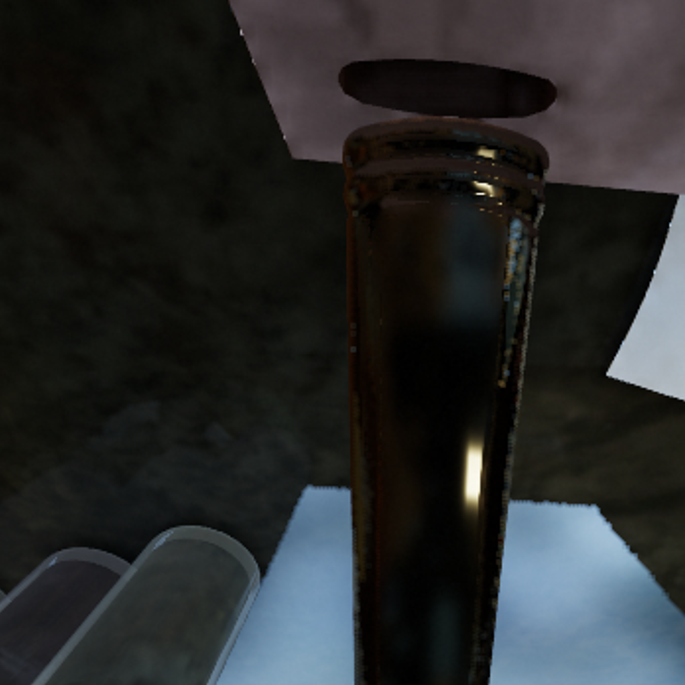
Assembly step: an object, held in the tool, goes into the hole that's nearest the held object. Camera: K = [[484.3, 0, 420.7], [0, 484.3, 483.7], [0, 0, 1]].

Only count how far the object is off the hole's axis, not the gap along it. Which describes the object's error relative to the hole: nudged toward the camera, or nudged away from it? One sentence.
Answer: It's nudged toward the camera.

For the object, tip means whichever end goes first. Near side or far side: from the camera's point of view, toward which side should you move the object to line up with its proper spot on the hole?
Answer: Far side

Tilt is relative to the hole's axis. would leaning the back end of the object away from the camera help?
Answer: yes
